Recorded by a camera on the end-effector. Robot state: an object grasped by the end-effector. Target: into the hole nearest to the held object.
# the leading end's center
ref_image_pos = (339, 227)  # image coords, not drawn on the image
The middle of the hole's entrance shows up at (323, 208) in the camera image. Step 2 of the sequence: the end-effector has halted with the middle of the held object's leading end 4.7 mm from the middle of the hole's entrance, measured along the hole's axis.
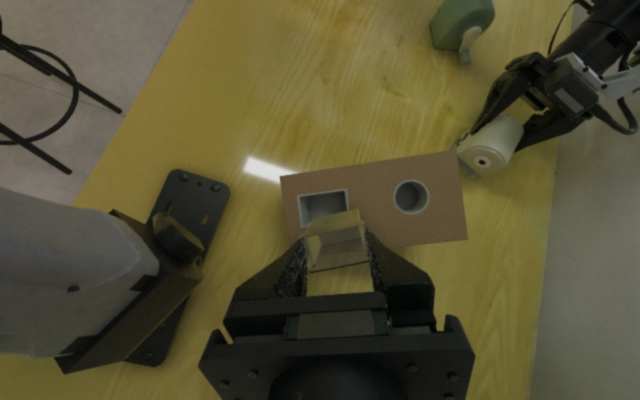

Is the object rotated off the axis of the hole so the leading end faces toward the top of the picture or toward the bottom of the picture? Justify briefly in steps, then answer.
Leading end at (339, 227)
50 mm back along its center line: (336, 246)
If it were straight, that would be at (335, 236)
The difference has a component of 9.6 px toward the bottom of the picture
At about 1.36 px/mm, that's 9.6 / 1.36 = 7.1 mm
Its back end leans asin(7.1 / 50) = 8° that way, so its leading end points toward the top of the picture
So: up

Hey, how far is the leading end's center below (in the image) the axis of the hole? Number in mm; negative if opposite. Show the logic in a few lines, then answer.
Leading end at (339, 227), hole at (323, 208)
Gap along the axis ≈ 4.7 mm
Pushed straight in, it lands at (339, 226)
Its miss has a component of 18.1 px toward the bottom of the picture
Scale that way ≈ 1.06 px/mm
Offset = 18.1 / 1.06 = 17.1 mm
So: 17.1

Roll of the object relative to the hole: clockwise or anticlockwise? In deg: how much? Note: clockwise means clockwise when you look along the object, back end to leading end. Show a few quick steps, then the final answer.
Across its leading end, its midline runs from (317, 232) to (361, 222)
Matched to the hole, that would run from (317, 230) to (362, 224)
So it's rolled about 6° anticlockwise
So: anticlockwise, 6 deg

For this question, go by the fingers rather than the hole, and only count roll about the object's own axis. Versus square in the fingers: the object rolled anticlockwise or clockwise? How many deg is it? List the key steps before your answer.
Across its leading end, its midline runs from (317, 232) to (361, 222)
Square in the fingers, that would run from (316, 229) to (362, 225)
So it's rolled about 7° anticlockwise
So: anticlockwise, 7 deg

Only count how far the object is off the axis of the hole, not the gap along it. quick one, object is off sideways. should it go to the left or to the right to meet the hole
to the left

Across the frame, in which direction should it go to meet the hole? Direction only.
left

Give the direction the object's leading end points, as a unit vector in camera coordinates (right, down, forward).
[0.12, -0.17, 0.98]

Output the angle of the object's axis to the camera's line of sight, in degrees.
16 deg

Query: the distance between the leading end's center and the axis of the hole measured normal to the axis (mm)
22.6 mm
